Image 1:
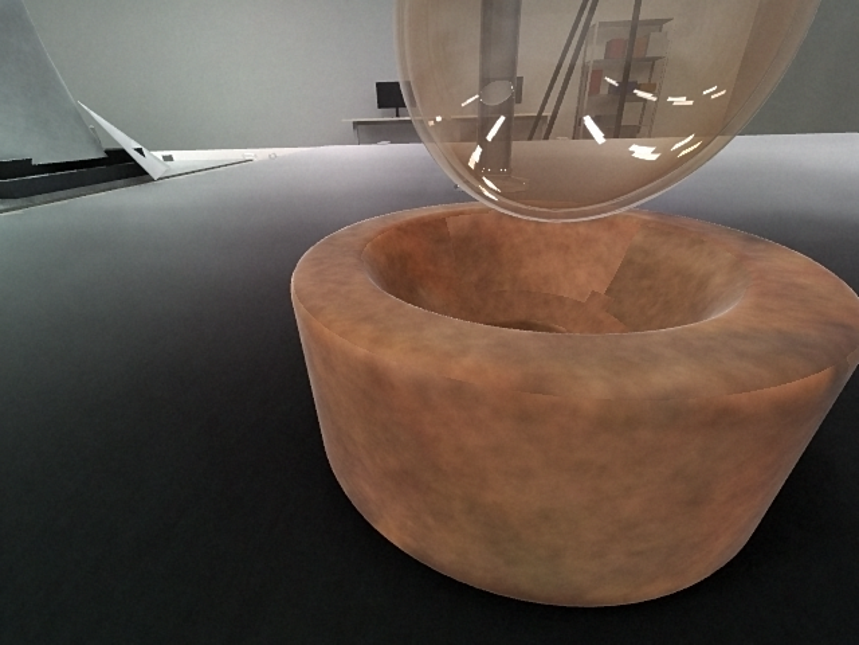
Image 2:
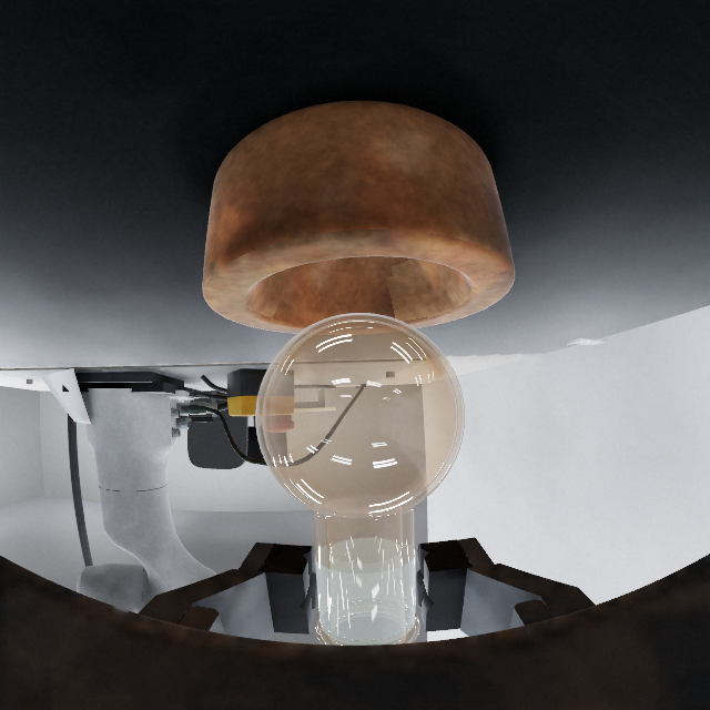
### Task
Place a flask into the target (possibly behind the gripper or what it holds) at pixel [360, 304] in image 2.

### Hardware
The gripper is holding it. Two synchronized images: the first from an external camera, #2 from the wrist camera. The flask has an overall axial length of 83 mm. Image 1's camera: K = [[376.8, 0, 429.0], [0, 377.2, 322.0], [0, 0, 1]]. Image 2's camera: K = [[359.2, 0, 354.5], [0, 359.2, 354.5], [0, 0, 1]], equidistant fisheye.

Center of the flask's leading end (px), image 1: [549, 218]
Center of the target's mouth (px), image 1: [535, 244]
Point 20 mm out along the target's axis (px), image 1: [550, 104]
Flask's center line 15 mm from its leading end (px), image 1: [564, 113]
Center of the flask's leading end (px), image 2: [356, 316]
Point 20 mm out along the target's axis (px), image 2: [364, 383]
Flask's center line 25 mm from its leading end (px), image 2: [360, 420]
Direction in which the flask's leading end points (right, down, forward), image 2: [-0.03, -0.99, 0.17]
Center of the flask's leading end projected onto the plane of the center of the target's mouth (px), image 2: [355, 301]
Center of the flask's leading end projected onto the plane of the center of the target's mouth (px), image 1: [546, 241]
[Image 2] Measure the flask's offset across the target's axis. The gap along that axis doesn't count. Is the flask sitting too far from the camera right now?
No
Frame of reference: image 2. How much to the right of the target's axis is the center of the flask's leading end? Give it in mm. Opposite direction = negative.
-1.0
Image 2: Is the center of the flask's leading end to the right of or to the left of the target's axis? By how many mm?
1.0 mm left
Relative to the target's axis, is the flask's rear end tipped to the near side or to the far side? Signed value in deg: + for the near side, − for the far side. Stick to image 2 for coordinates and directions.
1
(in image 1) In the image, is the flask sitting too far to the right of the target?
Yes
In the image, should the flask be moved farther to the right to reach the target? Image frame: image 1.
No
